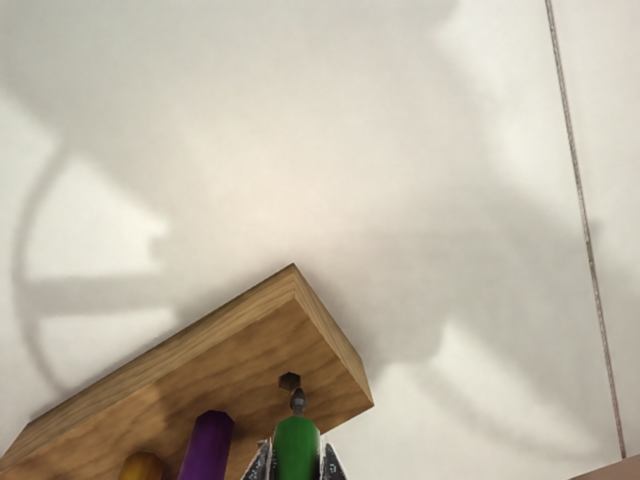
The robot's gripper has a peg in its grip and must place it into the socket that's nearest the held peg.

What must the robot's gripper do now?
Tilt the peg's tail end 4° right, pivoting on its leading end. Shift the peg 3 mm left and 2 mm towards the camera. Then push it straight in.
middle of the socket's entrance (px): [289, 382]
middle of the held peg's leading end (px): [299, 389]
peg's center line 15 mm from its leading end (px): [296, 430]
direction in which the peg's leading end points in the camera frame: [0.00, -0.36, 0.93]
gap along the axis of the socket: 1 mm
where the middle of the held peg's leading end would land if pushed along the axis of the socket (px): [299, 386]
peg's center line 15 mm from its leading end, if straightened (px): [301, 429]
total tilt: 5°
